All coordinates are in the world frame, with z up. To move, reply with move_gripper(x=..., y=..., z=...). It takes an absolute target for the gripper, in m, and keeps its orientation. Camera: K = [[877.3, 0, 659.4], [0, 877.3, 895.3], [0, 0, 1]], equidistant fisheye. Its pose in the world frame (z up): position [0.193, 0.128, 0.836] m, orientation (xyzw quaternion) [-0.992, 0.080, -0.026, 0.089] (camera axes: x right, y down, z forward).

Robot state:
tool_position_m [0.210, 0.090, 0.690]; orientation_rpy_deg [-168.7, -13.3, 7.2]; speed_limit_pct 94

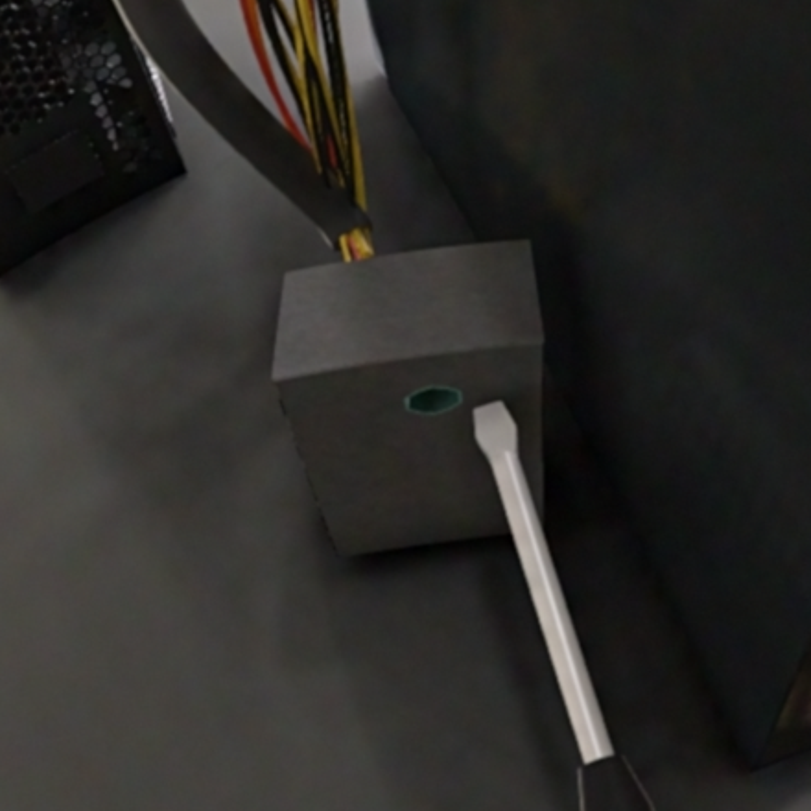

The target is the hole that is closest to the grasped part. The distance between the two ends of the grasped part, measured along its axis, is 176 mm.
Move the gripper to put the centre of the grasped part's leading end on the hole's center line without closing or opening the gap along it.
move_gripper(x=0.200, y=0.090, z=0.692)
